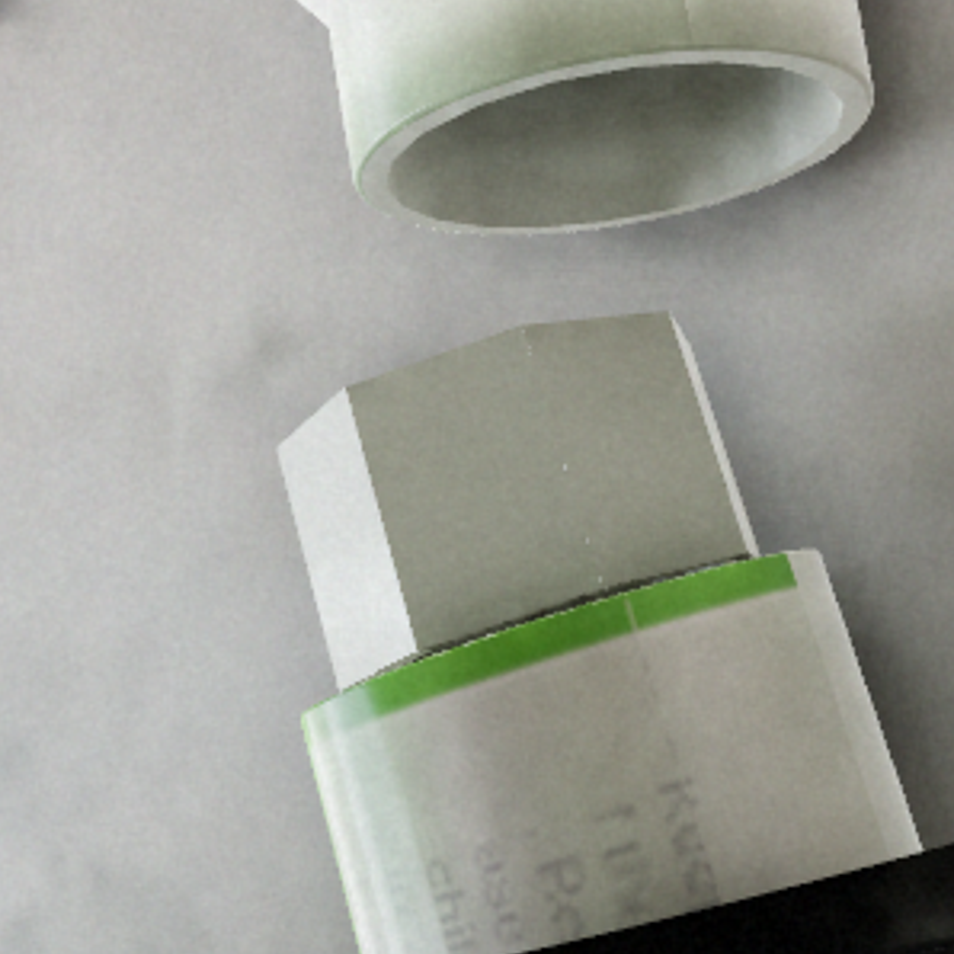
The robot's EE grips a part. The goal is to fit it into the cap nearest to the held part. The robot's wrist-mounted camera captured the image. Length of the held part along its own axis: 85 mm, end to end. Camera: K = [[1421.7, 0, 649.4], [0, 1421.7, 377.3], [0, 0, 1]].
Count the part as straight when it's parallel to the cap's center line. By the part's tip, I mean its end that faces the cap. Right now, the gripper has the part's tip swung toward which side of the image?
Left

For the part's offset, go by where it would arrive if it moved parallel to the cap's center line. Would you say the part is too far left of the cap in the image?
Yes

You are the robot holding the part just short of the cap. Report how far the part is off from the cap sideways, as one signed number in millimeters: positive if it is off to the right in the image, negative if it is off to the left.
-8.9 mm

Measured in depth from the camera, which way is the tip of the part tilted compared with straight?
Away from the camera

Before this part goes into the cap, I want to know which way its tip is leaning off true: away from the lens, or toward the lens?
Away from the lens

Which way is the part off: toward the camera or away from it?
Away from the camera, 3.0 mm.
